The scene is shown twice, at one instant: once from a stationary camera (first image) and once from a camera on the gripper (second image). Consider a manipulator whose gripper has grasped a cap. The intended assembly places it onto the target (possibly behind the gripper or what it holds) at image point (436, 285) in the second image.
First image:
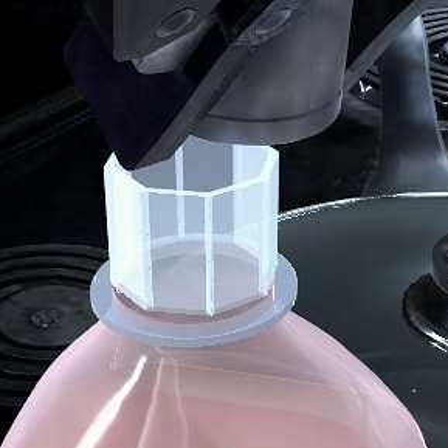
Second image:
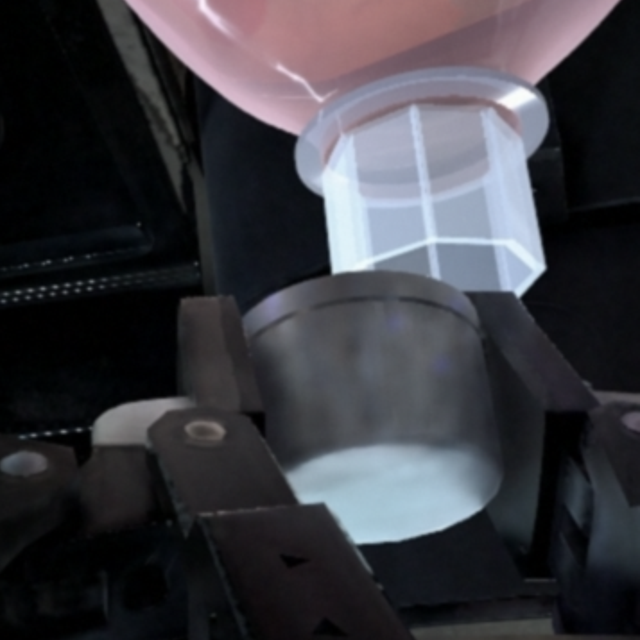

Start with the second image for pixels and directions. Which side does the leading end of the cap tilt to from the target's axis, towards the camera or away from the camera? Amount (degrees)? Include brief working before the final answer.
Leading end at (350, 336)
20 mm back along its center line: (371, 472)
If it were straight, that would be at (367, 481)
The difference has a component of 7.2 px towards the camera
At about 2.52 px/mm, that's 7.2 / 2.52 = 2.9 mm
Its back end leans asin(2.9 / 20) = 8° that way, so its leading end points away from the camera
Answer: 8° away
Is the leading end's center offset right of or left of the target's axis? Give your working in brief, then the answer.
Leading end at (350, 336), target at (436, 285)
Gap along the axis ≈ 6.0 mm
Pushed straight on, it lands at (345, 295)
Its miss has a component of 91.8 px left
Scale that way ≈ 7.82 px/mm
Offset = 91.8 / 7.82 = 11.7 mm
Answer: Left
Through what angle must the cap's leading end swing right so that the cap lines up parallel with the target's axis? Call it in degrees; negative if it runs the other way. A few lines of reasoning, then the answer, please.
Leading end at (350, 336)
20 mm back along its center line: (371, 472)
If it were straight, that would be at (367, 481)
The difference has a component of 5.9 px right
At about 8.31 px/mm, that's 5.9 / 8.31 = 0.7 mm
Its back end leans asin(0.7 / 20) = 2° that way, so its leading end points left
Answer: +2
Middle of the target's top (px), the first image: (192, 157)
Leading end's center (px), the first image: (239, 96)
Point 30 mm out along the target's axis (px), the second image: (470, 504)
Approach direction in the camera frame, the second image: [-0.01, -0.91, 0.42]
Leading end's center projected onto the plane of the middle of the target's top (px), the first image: (239, 132)
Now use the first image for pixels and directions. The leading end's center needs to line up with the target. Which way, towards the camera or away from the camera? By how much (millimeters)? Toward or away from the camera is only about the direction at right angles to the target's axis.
9.3 mm towards
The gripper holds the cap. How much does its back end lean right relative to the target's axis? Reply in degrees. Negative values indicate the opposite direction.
+6
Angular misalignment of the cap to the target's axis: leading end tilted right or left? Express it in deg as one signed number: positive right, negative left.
-6
